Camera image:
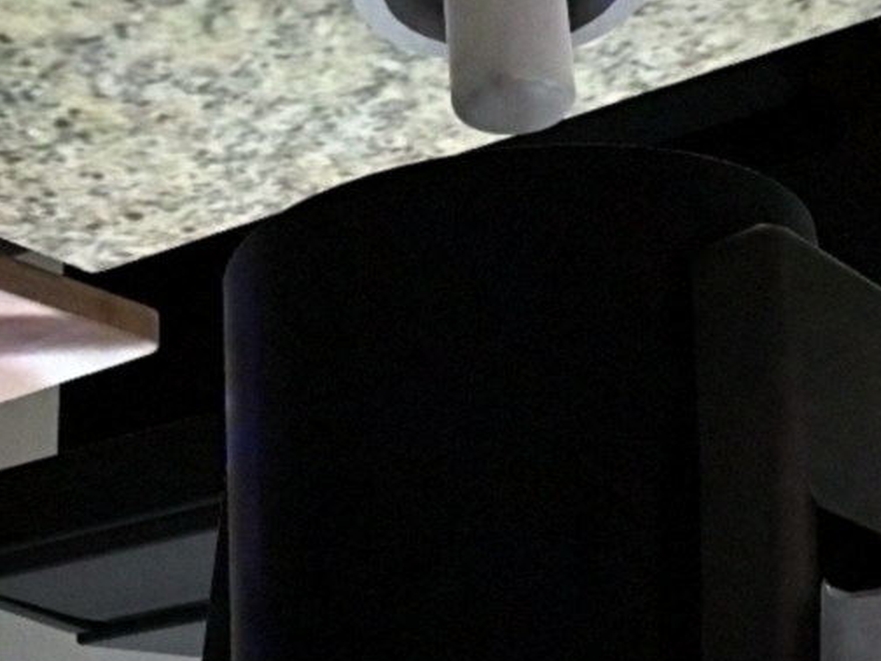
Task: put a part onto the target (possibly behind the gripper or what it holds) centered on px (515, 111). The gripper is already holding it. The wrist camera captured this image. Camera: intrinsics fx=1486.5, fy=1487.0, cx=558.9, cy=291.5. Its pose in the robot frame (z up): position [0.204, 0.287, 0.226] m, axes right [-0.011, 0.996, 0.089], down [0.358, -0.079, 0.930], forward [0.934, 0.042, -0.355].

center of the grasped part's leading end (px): (522, 275)
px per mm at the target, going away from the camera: 4.9
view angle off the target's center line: 62°
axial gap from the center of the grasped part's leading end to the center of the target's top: 19 mm
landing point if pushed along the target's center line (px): (506, 88)
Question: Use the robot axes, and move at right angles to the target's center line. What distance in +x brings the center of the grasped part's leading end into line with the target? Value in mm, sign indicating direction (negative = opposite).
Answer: 5
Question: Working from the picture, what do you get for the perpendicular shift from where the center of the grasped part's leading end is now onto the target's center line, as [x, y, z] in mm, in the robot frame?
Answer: [4.6, 0.7, 0.0]
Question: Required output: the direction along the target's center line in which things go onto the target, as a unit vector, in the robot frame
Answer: [0.00, 0.00, -1.00]
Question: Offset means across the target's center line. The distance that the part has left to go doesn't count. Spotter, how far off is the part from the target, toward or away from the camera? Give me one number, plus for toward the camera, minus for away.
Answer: +5 mm
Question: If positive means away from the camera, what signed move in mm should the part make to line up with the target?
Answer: +5 mm
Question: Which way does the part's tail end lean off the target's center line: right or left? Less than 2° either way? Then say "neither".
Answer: neither
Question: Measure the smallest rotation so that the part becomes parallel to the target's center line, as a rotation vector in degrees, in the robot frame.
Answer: [0, 0, 0]
